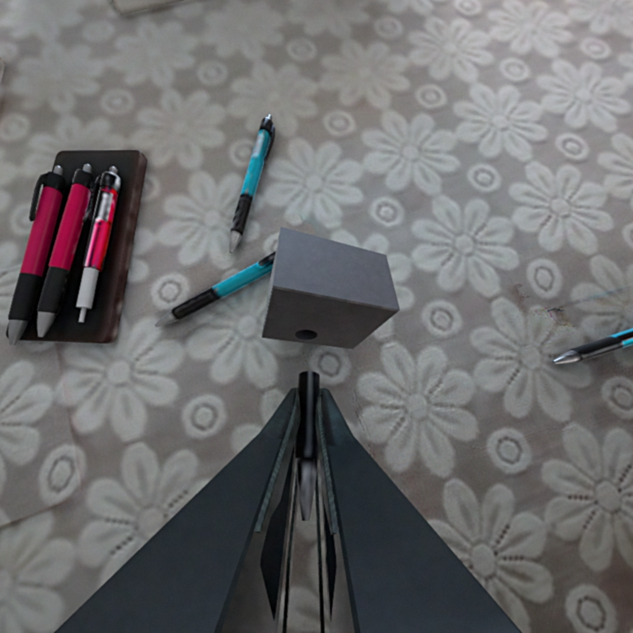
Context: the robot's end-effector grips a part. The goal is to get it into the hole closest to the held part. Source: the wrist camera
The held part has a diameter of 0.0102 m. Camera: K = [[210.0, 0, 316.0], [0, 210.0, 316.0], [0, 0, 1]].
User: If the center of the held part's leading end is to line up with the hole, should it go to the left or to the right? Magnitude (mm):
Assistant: 2 mm left
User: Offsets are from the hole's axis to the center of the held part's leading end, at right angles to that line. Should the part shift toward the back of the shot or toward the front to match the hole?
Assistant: Toward the front
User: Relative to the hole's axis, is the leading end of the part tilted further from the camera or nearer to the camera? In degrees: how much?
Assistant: 9° further
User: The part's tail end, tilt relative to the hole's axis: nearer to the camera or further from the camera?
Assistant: nearer
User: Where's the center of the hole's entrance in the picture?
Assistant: x=306, y=334
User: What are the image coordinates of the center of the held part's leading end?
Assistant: x=309, y=375
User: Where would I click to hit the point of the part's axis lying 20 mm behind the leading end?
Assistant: x=307, y=421
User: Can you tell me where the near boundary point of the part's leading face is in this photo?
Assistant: x=309, y=370
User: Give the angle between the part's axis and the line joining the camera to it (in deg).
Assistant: 66
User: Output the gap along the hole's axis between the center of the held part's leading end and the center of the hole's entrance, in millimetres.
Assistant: 19
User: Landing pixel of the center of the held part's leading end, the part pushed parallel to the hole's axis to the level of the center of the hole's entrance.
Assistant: x=309, y=339
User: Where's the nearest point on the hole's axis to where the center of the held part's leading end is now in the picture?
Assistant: x=305, y=372
